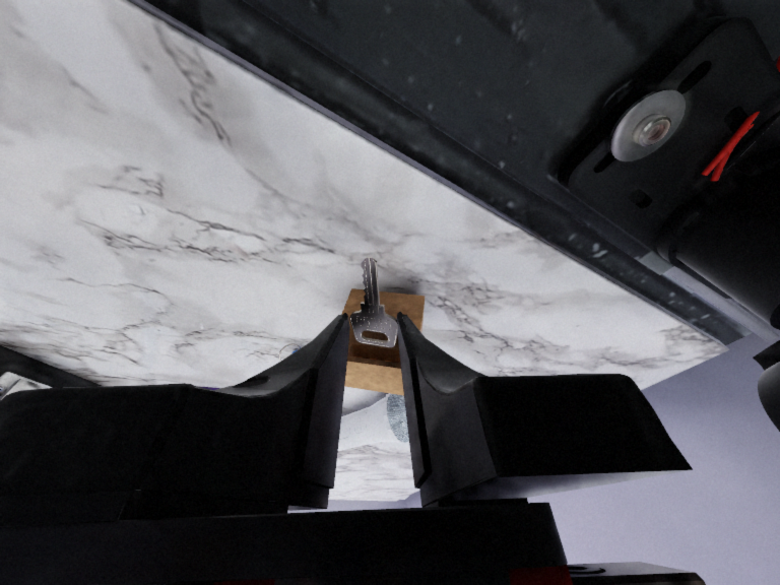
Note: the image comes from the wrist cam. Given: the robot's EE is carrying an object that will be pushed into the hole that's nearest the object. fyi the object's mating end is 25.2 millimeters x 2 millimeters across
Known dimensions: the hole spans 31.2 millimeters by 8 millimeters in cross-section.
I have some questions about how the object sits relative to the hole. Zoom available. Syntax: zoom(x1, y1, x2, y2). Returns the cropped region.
zoom(320, 220, 480, 380)
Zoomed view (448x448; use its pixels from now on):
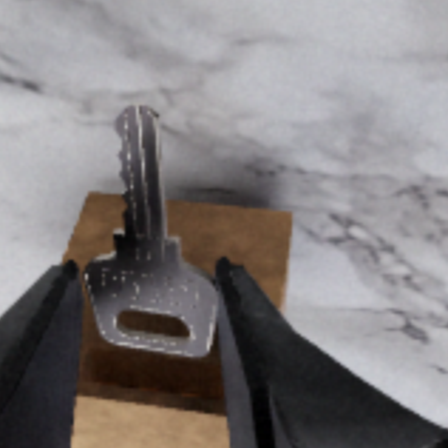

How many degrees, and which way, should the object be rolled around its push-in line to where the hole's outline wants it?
5° counterclockwise.

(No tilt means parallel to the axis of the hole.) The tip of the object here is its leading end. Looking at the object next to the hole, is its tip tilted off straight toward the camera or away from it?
Its tip is tilted off toward the camera.

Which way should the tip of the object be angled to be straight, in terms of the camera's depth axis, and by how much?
Away from the camera, 12°

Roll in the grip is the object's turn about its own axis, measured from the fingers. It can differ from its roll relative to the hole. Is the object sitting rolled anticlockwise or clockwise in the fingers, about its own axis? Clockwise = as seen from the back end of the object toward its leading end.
Clockwise
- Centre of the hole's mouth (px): [158, 374]
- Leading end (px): [155, 348]
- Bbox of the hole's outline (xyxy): [77, 347, 238, 402]
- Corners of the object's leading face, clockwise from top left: [106, 337], [209, 353], [206, 360], [103, 343]
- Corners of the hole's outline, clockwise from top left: [88, 347], [238, 367], [232, 402], [77, 380]
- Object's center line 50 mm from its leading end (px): [135, 112]
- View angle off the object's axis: 48 degrees
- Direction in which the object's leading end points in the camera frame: [0.04, 0.85, 0.53]
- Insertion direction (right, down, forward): [0.03, 0.72, 0.70]
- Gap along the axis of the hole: 7.8 mm
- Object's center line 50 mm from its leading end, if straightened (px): [133, 150]
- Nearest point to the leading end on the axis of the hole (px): [155, 350]
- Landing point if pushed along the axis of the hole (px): [158, 371]
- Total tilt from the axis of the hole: 12 degrees
